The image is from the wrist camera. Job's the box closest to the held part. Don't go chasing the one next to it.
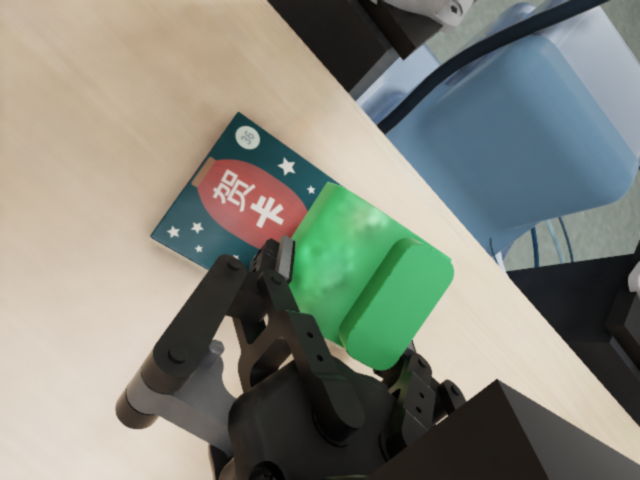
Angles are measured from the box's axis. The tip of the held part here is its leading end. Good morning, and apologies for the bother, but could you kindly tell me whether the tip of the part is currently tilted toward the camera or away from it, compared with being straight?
Away

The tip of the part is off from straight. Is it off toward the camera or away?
away

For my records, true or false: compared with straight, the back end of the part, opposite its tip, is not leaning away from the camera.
True

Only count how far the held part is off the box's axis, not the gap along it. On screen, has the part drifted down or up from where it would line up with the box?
Down

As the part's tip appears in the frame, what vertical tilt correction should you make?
Tip tilted down

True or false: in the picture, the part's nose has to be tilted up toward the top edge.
False
